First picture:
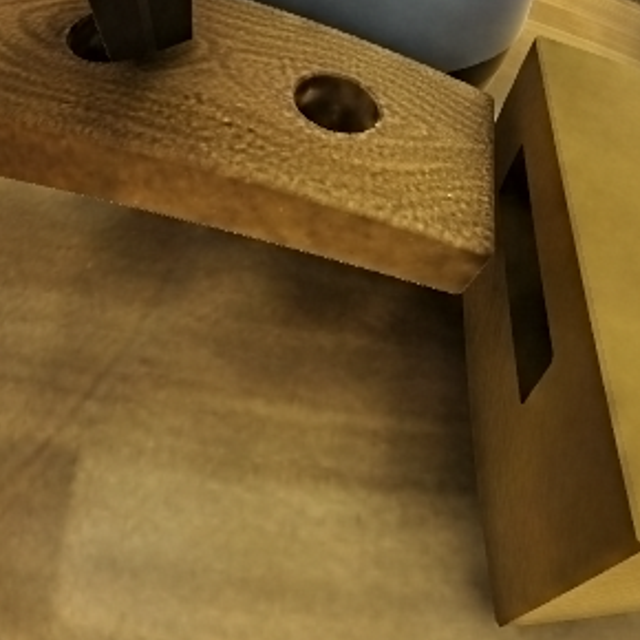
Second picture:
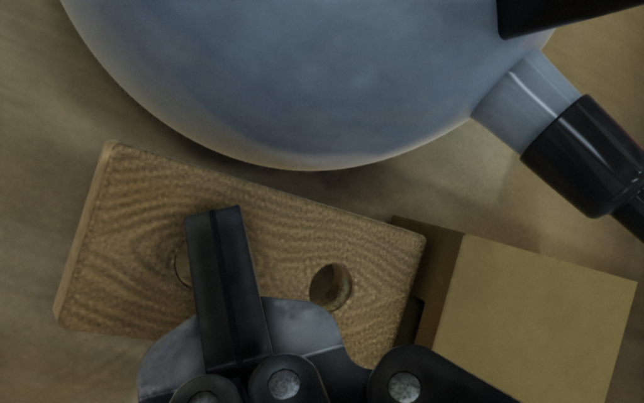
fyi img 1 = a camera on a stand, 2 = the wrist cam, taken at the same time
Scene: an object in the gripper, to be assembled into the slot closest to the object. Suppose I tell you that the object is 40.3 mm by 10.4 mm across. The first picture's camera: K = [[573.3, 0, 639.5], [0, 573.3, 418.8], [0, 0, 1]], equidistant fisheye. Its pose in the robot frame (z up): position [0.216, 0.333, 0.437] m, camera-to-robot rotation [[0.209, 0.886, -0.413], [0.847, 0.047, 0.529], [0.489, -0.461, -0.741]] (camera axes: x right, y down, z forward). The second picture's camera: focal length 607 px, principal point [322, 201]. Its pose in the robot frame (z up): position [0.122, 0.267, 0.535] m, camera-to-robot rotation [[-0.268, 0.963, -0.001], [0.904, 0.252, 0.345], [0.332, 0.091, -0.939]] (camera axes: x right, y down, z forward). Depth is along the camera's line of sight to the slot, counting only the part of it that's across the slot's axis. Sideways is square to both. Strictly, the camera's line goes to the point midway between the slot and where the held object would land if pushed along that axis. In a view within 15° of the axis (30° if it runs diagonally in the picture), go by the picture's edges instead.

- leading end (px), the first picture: [479, 184]
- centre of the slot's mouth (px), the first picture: [519, 258]
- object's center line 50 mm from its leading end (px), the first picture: [183, 84]
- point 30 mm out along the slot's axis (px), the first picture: [303, 228]
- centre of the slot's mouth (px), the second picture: [396, 366]
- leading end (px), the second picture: [396, 299]
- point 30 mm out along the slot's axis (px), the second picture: [301, 348]
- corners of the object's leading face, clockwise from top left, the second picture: [406, 229], [429, 237], [385, 372], [365, 358]
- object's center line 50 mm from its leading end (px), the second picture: [245, 266]
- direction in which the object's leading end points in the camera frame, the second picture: [0.81, 0.25, 0.53]
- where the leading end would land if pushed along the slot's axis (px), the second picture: [409, 302]
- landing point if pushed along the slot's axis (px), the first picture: [504, 189]
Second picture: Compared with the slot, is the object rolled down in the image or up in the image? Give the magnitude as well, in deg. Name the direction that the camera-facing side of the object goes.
down, 2°
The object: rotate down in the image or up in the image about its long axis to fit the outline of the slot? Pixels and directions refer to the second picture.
up
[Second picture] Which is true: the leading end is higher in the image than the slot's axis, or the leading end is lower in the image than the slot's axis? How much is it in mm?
higher, 18.5 mm
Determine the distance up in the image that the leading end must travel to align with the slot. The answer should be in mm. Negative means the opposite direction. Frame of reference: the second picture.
-18.5
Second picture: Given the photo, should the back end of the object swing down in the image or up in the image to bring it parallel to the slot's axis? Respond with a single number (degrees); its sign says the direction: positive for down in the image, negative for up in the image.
-1
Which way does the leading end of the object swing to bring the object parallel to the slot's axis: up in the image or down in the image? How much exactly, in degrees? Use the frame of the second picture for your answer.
down, 1°
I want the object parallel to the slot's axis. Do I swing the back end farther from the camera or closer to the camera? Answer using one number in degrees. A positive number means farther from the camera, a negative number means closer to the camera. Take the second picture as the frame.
12
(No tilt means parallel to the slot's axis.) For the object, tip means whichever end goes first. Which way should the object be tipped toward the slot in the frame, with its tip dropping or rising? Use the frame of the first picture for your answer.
rising
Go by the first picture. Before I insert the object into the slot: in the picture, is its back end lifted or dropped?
Lifted
